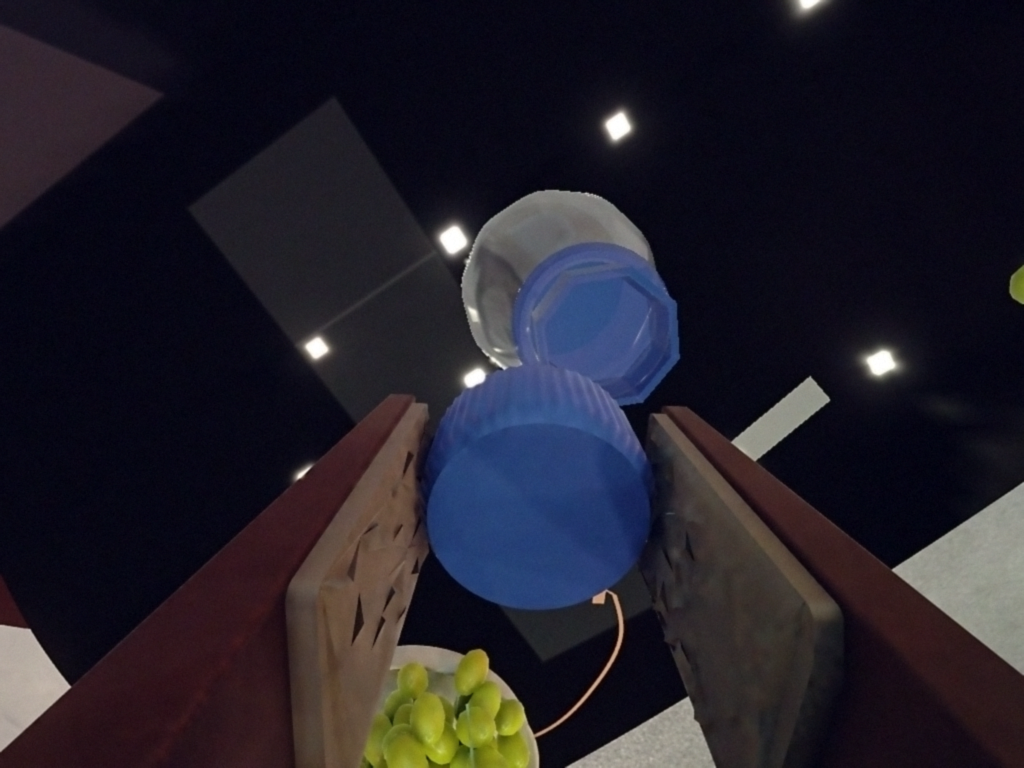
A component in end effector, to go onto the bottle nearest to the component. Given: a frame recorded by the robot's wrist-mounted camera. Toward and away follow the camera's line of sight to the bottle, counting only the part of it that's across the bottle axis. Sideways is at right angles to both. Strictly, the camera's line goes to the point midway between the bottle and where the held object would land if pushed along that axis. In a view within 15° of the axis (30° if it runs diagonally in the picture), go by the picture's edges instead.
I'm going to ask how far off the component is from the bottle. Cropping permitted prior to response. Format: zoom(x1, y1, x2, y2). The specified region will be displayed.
zoom(160, 100, 680, 620)
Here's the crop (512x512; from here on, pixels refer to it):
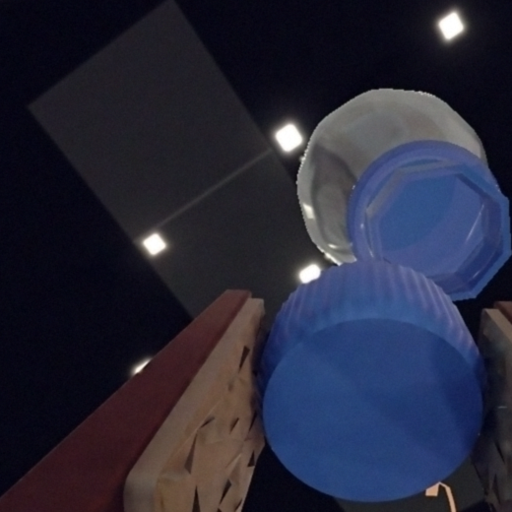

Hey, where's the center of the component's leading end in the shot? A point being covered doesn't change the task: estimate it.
[367, 352]

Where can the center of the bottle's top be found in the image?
[441, 237]

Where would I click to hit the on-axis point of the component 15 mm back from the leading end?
[372, 412]

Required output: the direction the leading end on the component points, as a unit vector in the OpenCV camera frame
[0.01, -0.35, 0.94]

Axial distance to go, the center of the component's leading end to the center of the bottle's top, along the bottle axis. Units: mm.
11.9 mm

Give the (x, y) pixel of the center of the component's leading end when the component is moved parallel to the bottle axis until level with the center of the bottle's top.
[364, 323]

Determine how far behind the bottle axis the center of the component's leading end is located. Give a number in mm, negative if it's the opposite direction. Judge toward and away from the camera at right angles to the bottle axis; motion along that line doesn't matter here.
9.0

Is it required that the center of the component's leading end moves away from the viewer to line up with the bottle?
No

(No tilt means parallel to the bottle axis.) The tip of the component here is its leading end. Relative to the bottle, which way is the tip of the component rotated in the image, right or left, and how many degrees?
Right, 2.7 degrees

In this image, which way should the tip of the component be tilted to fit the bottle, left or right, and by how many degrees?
Left, 2.7 degrees

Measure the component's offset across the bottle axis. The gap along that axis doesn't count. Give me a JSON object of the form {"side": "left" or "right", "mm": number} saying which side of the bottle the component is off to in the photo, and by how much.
{"side": "left", "mm": 18.2}

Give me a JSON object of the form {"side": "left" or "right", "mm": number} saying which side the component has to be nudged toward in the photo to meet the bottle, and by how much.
{"side": "right", "mm": 18.2}

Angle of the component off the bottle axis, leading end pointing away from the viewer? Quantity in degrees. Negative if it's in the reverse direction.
-3.4

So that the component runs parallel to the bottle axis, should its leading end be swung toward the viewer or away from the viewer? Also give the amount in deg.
Away, 3.4 degrees
